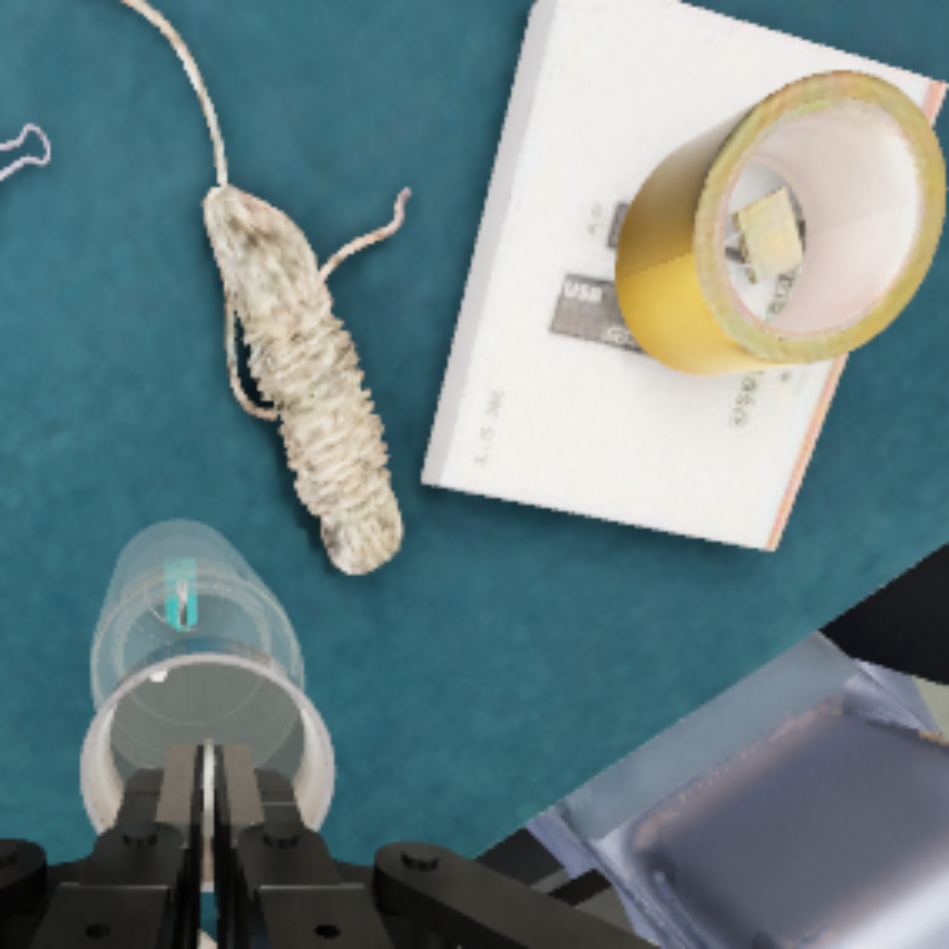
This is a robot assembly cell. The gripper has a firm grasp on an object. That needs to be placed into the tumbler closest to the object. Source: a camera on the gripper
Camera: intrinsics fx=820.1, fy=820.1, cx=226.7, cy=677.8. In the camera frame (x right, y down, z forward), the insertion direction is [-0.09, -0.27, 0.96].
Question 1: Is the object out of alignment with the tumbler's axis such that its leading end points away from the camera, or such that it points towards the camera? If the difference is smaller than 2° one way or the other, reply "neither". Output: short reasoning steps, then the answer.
If it were straight, the object would be seen about 20° from end-on
It's seen about 20° from end-on
Its tail end leans 20 - 20 = 0°
Final answer: neither

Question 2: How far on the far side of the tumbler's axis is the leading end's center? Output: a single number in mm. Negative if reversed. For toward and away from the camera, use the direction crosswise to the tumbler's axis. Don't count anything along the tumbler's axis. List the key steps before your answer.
Leading end at [207, 740], tumbler at [199, 687]
Gap along the axis ≈ 54.3 mm
Pushed straight in, it lands at [195, 675]
Its miss has a component of 12.4 px towards the camera
Scale that way ≈ 3.34 px/mm
Offset = 12.4 / 3.34 = 3.7 mm
Final answer: -3.7
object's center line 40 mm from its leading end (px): [208, 817]
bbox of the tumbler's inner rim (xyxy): [104, 594, 293, 775]
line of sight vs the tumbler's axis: 17°
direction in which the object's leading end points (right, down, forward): [-0.03, -0.26, 0.96]
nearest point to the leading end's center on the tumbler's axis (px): [213, 755]
